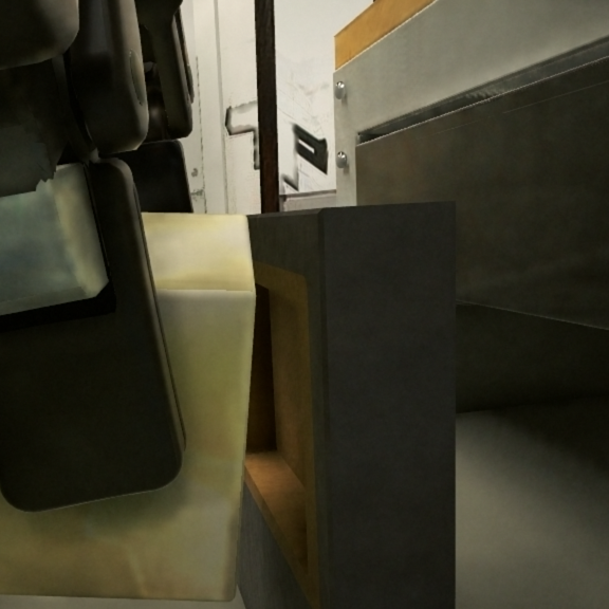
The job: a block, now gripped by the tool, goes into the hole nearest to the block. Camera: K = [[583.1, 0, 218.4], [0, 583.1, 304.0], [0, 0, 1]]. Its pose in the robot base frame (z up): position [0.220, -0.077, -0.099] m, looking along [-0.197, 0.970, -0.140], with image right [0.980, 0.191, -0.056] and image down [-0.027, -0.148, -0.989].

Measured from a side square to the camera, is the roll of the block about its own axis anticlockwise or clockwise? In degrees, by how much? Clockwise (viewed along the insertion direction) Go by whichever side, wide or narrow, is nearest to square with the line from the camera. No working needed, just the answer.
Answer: clockwise, 23.7°
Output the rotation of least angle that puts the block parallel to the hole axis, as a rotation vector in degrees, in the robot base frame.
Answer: [2, -6, 11]
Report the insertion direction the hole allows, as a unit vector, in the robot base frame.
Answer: [0.93, 0.36, 0.00]
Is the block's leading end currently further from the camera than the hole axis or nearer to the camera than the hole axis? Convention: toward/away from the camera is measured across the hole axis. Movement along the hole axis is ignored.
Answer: nearer
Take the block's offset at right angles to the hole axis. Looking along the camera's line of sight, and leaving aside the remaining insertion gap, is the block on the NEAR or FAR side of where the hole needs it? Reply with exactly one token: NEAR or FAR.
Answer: NEAR
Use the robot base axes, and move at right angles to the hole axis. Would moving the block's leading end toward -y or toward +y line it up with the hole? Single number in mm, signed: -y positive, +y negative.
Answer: -21.9
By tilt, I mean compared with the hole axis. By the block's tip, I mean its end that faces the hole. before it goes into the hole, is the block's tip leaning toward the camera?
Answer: yes
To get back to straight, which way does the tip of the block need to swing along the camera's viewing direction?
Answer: Away from the camera
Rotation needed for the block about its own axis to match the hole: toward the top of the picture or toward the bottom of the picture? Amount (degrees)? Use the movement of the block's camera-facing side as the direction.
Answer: up, 9.6°
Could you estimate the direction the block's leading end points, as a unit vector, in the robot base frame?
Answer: [0.98, 0.17, -0.11]
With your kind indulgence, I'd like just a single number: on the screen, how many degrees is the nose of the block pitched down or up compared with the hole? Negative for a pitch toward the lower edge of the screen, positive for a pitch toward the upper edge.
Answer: -9.0°
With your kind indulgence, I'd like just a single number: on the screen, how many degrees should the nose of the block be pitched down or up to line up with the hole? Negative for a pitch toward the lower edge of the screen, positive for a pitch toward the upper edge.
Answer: +9.0°
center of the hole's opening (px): x=260, y=394
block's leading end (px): x=243, y=372
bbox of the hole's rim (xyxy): [228, 271, 308, 578]
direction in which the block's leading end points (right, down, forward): [1.00, 0.05, -0.01]
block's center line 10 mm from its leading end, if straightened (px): x=184, y=378
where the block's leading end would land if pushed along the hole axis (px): x=291, y=367
